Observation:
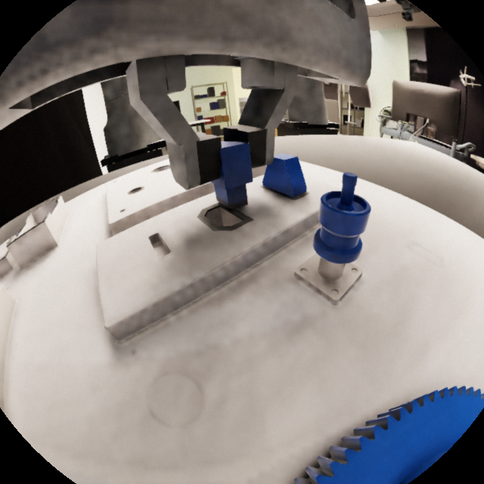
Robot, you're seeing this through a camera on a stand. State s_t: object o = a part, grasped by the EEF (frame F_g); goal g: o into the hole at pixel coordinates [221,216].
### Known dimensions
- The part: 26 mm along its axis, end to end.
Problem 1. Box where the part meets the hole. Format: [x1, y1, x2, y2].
[160, 130, 310, 280]
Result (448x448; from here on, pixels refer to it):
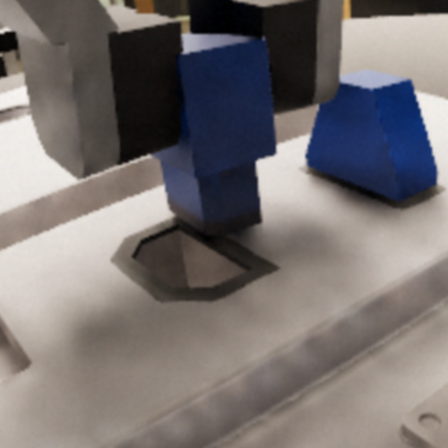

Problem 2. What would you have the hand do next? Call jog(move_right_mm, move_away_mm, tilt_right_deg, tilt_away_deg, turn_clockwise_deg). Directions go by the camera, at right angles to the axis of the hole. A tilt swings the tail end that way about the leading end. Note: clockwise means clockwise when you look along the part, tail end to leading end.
jog(-5.0, -10.3, 0, -2, 0)

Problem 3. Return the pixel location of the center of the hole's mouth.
x=181, y=257

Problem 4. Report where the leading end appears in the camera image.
x=210, y=213

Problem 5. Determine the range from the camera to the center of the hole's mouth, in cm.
8.2 cm

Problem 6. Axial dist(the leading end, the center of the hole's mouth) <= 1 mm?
yes

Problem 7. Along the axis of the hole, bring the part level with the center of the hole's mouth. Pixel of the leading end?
x=211, y=219

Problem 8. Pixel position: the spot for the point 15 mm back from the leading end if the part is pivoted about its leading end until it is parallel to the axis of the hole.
x=197, y=118
